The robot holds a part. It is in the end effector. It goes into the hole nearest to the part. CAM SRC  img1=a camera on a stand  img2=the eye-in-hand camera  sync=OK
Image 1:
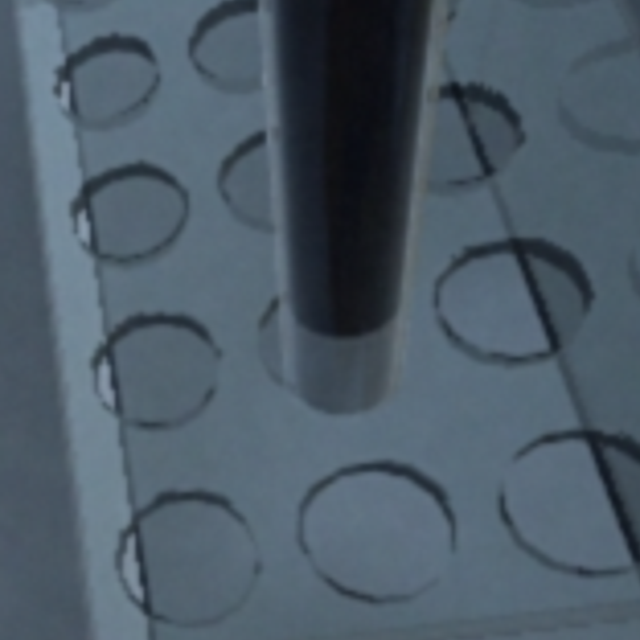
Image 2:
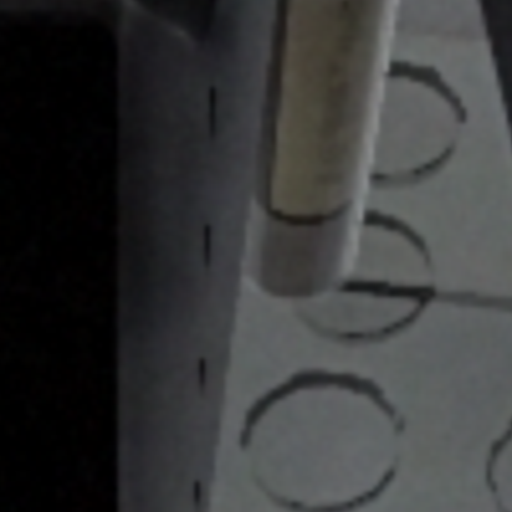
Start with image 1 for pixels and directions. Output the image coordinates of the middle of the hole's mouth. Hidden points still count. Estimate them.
(325, 334)

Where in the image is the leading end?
(341, 374)

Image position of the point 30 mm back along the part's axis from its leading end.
(347, 118)

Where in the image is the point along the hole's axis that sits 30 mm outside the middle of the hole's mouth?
(336, 117)

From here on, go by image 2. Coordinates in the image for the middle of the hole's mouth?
(359, 271)

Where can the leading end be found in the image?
(294, 254)

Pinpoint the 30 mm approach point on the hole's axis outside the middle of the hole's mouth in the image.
(345, 54)

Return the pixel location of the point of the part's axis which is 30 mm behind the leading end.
(320, 40)

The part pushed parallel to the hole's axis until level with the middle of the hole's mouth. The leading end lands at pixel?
(295, 266)

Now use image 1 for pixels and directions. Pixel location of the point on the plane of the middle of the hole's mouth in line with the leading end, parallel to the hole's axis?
(340, 383)

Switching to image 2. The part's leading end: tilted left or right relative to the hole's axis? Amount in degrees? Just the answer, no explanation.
Left, 6 degrees

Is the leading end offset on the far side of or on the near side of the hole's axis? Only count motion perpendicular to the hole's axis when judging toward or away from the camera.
Far side

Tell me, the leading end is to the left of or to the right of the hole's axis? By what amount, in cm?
Left, 0.5 cm
